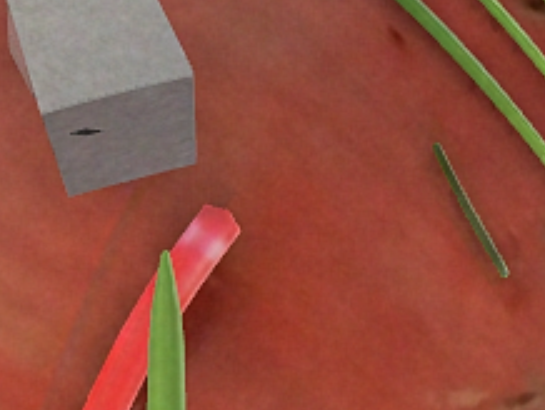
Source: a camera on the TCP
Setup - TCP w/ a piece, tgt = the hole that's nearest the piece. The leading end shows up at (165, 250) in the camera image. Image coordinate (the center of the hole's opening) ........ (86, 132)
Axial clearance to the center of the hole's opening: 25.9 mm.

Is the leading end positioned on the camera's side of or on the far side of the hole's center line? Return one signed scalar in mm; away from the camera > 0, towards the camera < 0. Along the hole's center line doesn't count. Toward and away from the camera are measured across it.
9
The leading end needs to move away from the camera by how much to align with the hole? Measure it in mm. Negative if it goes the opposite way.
-9
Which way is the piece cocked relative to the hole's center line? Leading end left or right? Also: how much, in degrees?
Right, 15°
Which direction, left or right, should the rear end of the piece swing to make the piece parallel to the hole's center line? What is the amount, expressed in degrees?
Right, 15°
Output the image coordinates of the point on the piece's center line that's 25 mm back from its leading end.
(166, 378)
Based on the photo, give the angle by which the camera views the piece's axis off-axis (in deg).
61°
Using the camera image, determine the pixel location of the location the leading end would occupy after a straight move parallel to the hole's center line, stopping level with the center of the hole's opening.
(129, 146)
